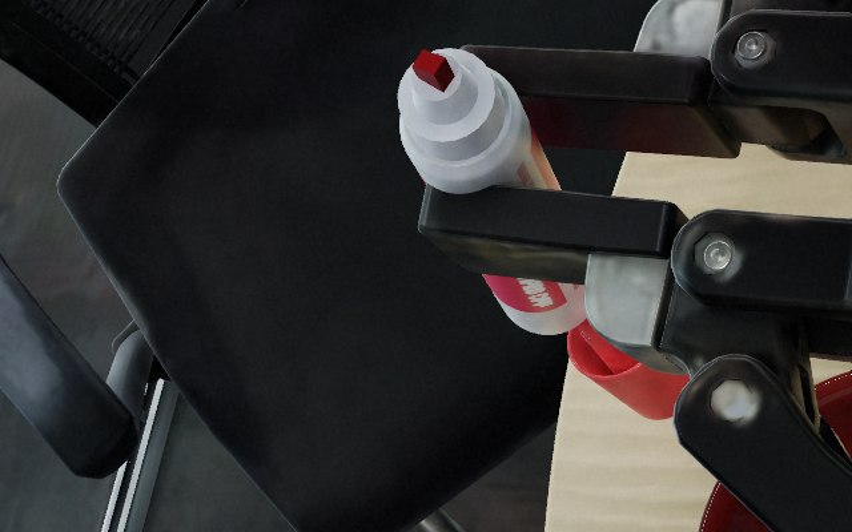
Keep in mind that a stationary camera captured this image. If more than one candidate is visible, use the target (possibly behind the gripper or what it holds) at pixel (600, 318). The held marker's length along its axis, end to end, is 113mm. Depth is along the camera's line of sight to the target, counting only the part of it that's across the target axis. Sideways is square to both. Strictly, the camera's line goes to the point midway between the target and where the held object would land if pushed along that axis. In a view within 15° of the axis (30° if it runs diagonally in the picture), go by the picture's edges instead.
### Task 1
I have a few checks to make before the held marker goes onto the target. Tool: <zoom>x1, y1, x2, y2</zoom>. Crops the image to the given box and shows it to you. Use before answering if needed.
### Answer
<zoom>460, 180, 630, 350</zoom>
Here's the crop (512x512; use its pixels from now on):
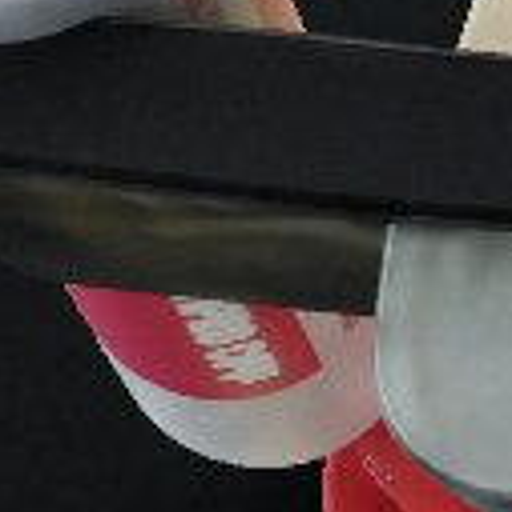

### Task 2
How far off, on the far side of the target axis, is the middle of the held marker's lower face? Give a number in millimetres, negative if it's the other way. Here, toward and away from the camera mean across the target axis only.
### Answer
8.3

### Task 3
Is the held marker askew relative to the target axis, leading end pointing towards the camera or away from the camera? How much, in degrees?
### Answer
away, 25°

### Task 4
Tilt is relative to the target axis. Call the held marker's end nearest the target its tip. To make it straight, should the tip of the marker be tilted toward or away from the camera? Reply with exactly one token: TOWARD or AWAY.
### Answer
TOWARD

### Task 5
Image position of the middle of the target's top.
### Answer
(422, 418)

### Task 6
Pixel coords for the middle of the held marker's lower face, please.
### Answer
(270, 322)

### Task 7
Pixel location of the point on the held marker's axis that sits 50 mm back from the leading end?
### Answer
(137, 80)

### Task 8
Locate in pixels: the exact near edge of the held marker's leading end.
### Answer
(375, 429)

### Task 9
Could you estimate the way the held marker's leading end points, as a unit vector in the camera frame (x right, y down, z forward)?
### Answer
[0.20, 0.26, 0.95]

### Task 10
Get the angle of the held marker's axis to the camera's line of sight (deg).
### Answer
16°

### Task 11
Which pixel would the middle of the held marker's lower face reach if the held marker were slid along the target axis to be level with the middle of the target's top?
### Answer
(319, 368)
